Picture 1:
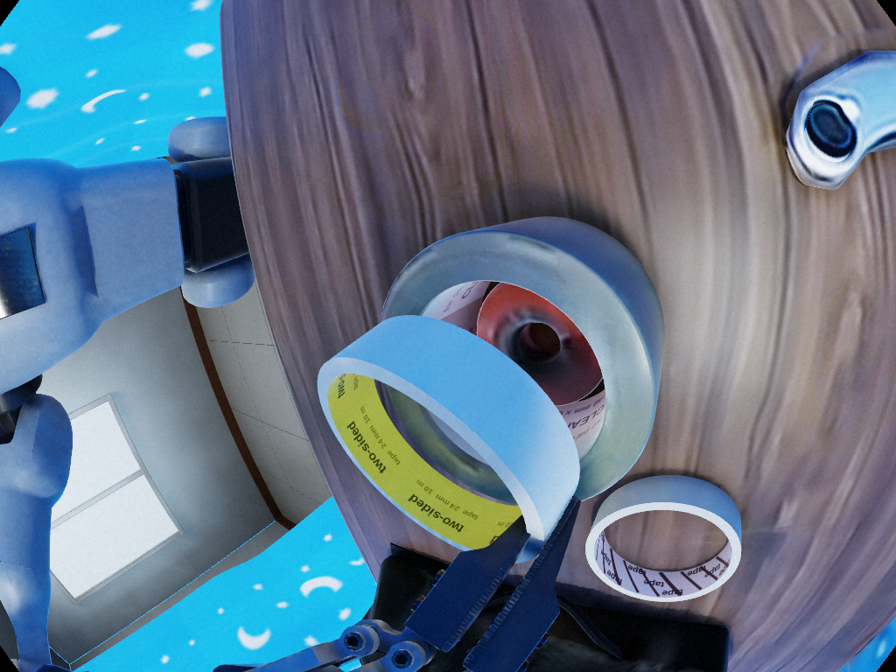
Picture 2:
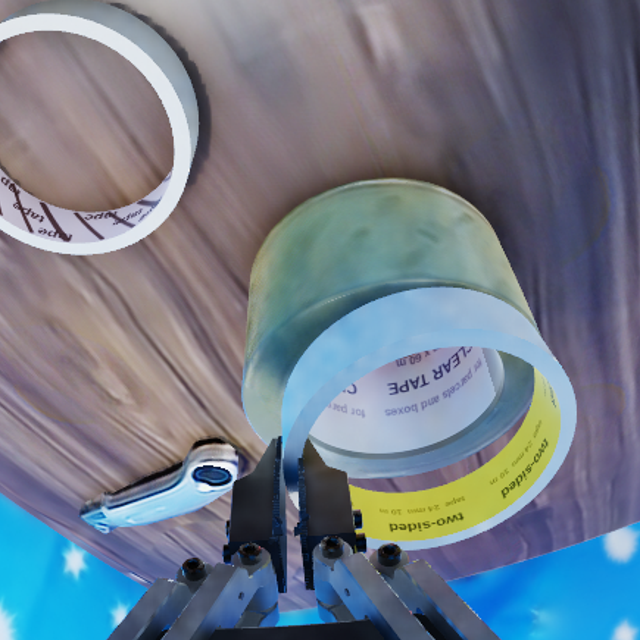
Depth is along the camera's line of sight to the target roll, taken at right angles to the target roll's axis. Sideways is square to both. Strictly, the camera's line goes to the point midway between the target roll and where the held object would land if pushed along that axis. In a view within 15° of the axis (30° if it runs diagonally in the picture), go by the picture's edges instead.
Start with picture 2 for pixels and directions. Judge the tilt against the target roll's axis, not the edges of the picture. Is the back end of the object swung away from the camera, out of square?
No

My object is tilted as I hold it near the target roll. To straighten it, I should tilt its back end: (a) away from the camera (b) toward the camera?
a

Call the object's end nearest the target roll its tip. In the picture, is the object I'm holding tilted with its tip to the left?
Yes

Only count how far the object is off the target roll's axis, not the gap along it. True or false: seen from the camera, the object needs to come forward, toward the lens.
False

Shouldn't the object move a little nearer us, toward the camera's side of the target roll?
No

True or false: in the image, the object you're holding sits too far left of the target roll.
False

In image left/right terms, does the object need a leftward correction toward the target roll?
Yes

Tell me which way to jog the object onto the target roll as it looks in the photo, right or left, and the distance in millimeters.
Left, 8 millimeters
